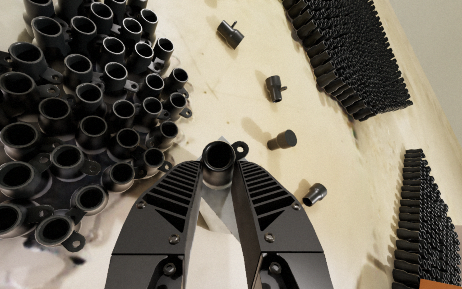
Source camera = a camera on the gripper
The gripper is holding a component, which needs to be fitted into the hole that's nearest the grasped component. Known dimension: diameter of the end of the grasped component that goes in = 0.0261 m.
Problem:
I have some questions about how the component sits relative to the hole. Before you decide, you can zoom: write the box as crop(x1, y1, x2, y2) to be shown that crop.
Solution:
crop(160, 130, 260, 230)
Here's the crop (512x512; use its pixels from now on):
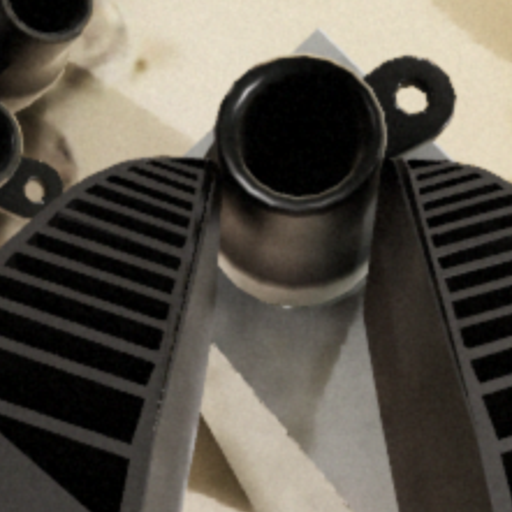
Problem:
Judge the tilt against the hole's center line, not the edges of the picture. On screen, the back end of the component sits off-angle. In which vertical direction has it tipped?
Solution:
Up
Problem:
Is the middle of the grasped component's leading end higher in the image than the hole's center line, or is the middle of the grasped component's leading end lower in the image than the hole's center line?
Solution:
lower
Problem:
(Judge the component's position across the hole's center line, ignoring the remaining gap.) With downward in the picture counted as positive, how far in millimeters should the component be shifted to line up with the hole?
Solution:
-0.6 mm
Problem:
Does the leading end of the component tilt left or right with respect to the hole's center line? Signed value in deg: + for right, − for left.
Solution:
-14
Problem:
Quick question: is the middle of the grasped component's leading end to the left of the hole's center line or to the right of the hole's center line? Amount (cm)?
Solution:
0.02 cm left
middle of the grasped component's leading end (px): (296, 214)
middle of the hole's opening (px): (304, 214)
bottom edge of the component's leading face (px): (295, 307)
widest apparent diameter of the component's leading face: 184 px
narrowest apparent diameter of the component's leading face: 178 px
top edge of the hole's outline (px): (306, 123)
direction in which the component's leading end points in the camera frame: [-0.07, 0.34, 0.94]
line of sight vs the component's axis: 12 degrees
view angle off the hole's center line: 16 degrees
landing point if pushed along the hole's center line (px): (303, 218)
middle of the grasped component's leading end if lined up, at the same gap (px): (298, 209)
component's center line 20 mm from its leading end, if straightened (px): (260, 189)
